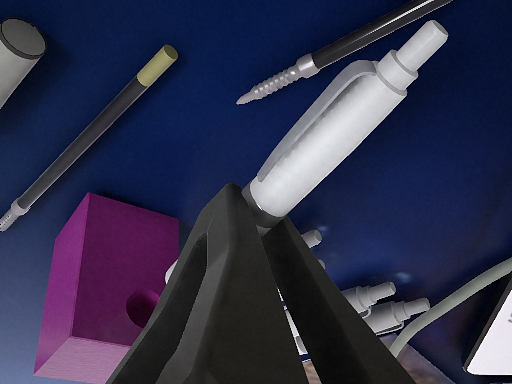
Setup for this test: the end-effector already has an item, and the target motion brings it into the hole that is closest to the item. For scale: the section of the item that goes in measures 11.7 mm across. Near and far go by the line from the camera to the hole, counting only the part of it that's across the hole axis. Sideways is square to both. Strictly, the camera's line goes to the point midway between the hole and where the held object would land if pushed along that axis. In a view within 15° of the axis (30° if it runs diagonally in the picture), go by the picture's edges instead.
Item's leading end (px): (183, 283)
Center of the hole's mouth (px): (146, 308)
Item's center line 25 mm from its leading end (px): (231, 234)
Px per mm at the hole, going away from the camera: 2.8
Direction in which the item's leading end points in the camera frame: [-0.57, 0.59, 0.57]
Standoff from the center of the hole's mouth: 20 mm

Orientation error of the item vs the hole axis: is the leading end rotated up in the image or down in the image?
Down

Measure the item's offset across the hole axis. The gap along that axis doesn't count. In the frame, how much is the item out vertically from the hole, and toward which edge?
2 mm, toward the bottom edge

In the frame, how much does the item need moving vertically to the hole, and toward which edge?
2 mm, toward the top edge

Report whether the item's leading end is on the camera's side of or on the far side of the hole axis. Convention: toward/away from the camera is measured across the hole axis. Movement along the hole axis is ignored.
Far side

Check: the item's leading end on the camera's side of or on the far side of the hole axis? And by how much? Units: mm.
Far side, 1 mm

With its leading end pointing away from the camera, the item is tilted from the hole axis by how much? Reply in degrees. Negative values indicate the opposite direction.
-5

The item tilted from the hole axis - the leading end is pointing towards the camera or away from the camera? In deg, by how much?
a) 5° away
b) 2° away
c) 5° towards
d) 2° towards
c
